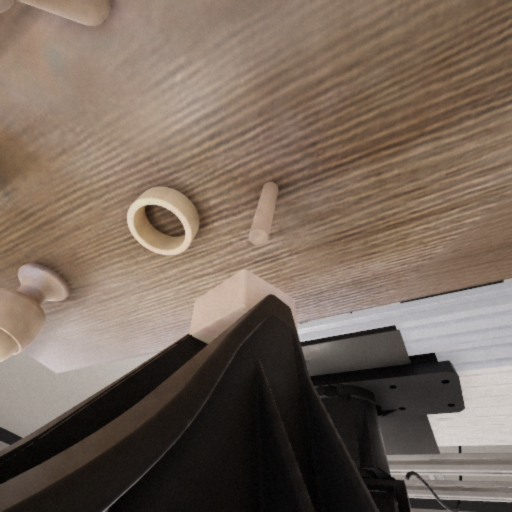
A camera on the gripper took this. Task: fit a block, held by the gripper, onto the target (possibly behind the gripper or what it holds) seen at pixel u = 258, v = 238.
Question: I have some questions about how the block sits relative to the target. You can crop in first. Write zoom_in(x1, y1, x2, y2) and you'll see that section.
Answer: zoom_in(170, 210, 340, 380)
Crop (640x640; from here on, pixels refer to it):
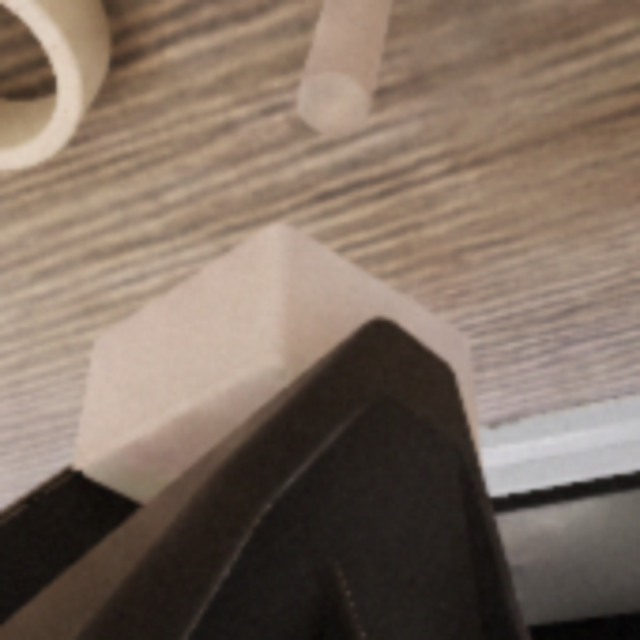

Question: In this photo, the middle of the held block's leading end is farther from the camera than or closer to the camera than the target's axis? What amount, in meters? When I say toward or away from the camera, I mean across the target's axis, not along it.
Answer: Farther, 0.0154 m

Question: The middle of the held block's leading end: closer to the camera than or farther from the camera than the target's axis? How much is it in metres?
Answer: Farther, 0.0154 m

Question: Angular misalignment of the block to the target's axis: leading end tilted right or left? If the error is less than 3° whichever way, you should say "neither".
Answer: Left

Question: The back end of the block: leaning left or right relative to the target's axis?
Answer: Right

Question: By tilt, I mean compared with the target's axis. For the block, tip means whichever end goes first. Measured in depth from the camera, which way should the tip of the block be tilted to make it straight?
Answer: Away from the camera

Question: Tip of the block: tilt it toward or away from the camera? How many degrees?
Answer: Away, 8°

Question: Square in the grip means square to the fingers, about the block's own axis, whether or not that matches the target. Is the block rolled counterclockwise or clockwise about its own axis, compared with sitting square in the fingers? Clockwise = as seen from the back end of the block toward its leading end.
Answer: Counterclockwise
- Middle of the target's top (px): x=333, y=106
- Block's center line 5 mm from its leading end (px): x=279, y=381
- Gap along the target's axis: 0.0226 m
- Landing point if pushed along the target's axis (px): x=313, y=206
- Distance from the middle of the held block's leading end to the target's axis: 0.0154 m
